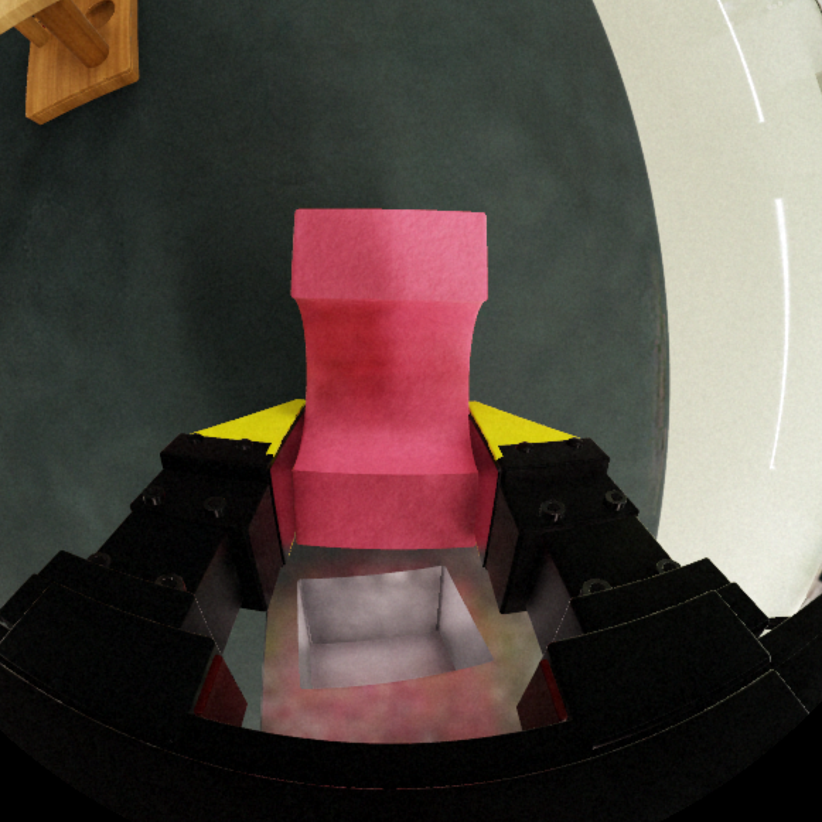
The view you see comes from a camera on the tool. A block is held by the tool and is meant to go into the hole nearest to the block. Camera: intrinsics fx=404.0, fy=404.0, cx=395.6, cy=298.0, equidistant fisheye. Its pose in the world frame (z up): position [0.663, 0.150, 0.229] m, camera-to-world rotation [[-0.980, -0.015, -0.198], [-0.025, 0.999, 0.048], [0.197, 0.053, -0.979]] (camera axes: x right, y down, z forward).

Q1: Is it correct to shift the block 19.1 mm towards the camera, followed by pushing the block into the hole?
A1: No. Tilt the block's tail end 7° towards the camera, pivoting on its leading end. Turn it 10° counterclockwise, as seen from its tail end. Then make that move, and slide it straight in.
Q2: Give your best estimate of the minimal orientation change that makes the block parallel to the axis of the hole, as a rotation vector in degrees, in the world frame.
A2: [-7, 0, 2]
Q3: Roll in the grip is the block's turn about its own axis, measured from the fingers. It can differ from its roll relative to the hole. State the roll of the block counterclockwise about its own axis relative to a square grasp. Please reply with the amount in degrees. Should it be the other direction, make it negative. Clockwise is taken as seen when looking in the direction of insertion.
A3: 0
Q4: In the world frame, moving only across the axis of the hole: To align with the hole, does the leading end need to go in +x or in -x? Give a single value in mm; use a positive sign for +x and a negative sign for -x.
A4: +3.9
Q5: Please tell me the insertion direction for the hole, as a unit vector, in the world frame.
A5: [-0.02, 1.00, 0.00]
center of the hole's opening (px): (384, 622)
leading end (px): (385, 514)
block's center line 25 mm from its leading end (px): (386, 428)
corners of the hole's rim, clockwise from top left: (297, 579), (444, 565), (494, 660), (299, 689)
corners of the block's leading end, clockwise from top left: (319, 485), (452, 487), (476, 546), (294, 544)
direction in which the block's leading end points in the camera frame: [-0.02, 1.00, -0.07]
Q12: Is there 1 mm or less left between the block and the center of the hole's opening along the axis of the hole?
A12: no
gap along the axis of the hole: 24.7 mm
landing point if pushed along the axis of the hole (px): (386, 577)
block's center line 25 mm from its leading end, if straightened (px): (385, 432)
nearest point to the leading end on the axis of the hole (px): (383, 556)
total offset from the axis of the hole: 19.1 mm
